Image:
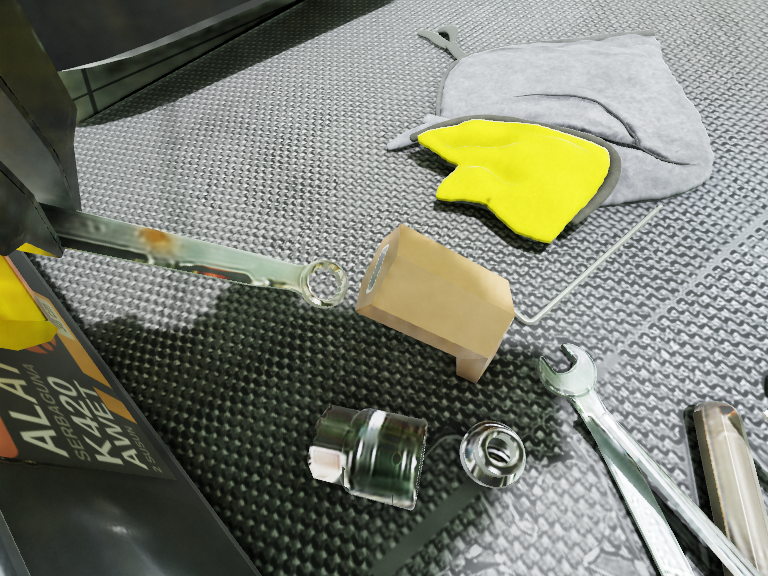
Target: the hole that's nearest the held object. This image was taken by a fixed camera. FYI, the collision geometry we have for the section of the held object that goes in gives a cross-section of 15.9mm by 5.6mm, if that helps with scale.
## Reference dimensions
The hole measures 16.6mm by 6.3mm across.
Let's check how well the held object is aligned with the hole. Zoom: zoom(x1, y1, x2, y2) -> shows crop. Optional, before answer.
zoom(140, 150, 420, 430)
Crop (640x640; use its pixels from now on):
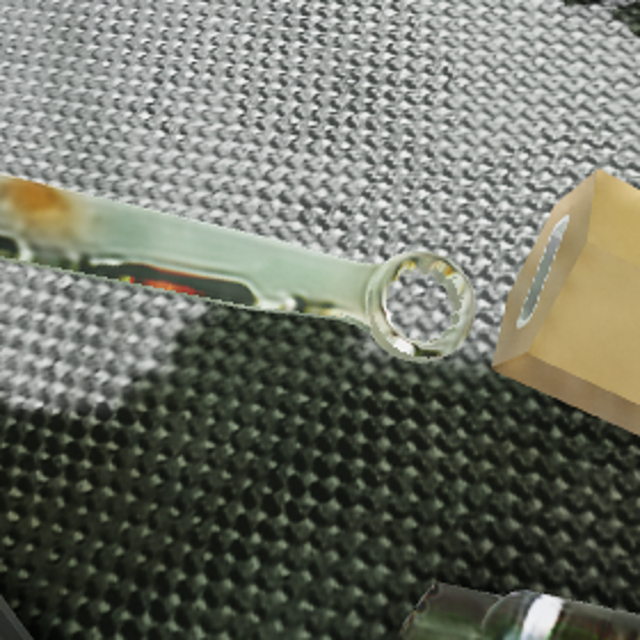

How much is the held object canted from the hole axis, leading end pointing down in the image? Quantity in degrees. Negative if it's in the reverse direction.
-10

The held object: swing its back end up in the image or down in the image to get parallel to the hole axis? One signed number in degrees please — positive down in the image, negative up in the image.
-10

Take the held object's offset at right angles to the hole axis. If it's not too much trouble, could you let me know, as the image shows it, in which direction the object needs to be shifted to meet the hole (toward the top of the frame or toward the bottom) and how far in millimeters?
Toward the top of the frame, 11 mm

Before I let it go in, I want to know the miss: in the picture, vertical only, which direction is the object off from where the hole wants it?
Down

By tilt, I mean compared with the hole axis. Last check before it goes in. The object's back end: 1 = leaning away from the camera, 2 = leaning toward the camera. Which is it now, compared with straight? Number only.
2

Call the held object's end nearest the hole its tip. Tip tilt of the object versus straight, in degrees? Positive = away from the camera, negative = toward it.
+10°

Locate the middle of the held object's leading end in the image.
[471, 319]

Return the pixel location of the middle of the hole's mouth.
[542, 271]

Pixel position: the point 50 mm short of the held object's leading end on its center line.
[94, 226]

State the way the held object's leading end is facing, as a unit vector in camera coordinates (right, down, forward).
[0.88, 0.23, 0.42]

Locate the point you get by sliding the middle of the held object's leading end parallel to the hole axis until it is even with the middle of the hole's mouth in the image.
[509, 336]

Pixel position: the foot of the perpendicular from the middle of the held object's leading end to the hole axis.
[505, 252]

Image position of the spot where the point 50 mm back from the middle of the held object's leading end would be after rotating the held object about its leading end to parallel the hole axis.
[130, 161]
